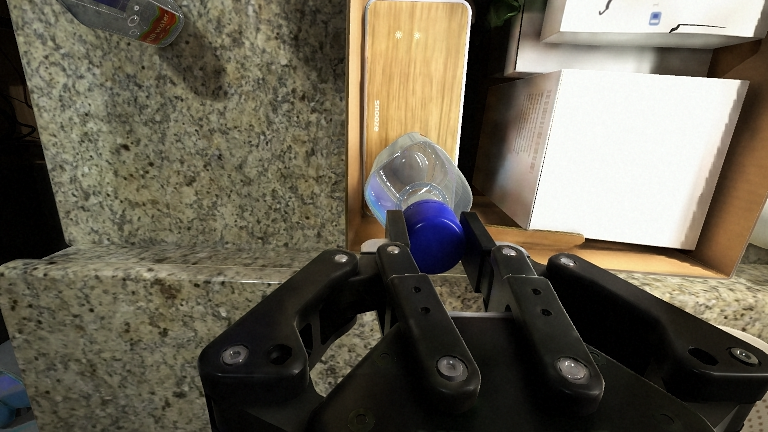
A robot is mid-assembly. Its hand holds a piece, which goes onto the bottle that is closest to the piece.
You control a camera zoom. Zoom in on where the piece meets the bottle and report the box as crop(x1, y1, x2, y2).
crop(370, 180, 480, 290)
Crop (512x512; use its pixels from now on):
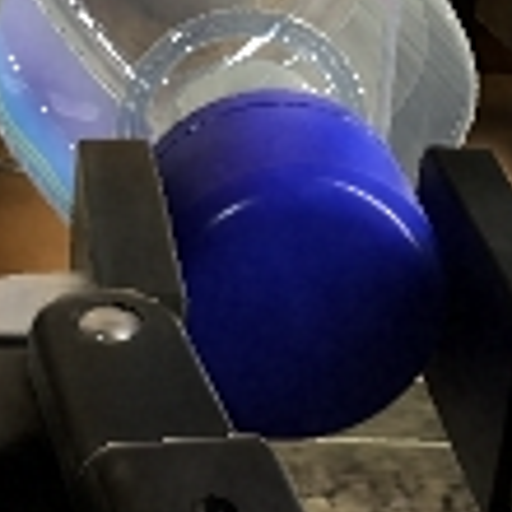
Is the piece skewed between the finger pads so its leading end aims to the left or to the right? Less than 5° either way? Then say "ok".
ok
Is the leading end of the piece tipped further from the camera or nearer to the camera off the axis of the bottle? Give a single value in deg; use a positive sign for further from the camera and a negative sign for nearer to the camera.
-8
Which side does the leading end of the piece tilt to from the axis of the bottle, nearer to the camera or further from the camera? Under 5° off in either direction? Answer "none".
Nearer
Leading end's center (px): (264, 221)
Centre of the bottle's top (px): (256, 181)
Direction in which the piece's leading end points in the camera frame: [-0.04, -0.40, 0.91]
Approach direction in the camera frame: [0.02, -0.28, 0.96]
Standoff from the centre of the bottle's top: 14 mm
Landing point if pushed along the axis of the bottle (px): (252, 182)
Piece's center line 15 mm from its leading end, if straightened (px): (278, 269)
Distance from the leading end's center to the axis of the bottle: 0 mm
